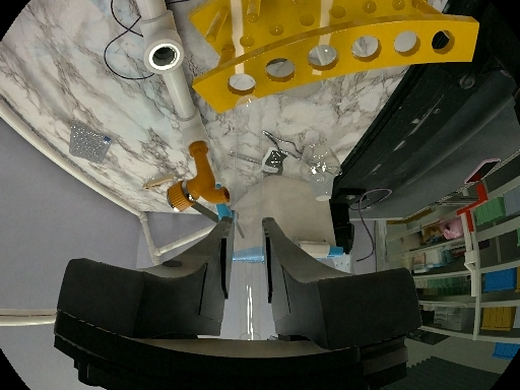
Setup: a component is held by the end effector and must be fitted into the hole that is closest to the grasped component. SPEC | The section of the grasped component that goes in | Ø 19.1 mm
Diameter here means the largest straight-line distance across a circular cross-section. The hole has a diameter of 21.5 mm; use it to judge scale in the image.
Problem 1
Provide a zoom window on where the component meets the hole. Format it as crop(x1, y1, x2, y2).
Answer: crop(190, 60, 350, 220)
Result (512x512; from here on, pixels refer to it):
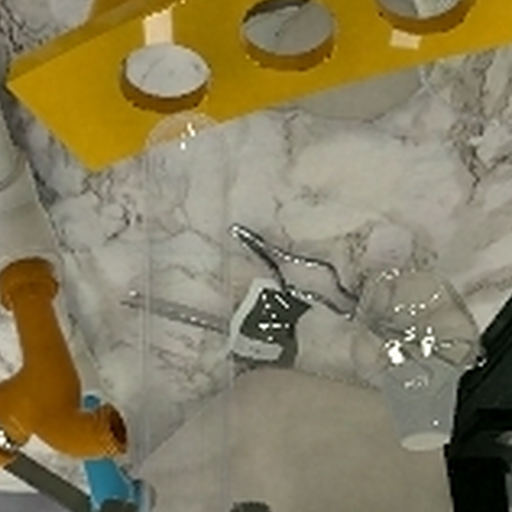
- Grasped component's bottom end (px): (188, 115)
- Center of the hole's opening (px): (164, 80)
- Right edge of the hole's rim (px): (211, 84)
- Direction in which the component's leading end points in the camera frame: [0.00, -1.00, -0.07]
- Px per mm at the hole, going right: 4.2
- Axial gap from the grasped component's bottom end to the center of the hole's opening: 12 mm
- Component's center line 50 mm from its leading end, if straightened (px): (177, 296)
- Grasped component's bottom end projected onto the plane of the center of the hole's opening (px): (191, 83)
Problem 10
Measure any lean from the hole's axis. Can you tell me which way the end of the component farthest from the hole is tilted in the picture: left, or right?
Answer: Right
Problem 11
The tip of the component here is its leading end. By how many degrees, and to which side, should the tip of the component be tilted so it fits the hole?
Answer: 3° to the right
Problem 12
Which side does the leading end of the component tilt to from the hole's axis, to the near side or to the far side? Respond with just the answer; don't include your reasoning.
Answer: Near side
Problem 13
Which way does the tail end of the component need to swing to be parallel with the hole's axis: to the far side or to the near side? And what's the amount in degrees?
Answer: Near side, 25°
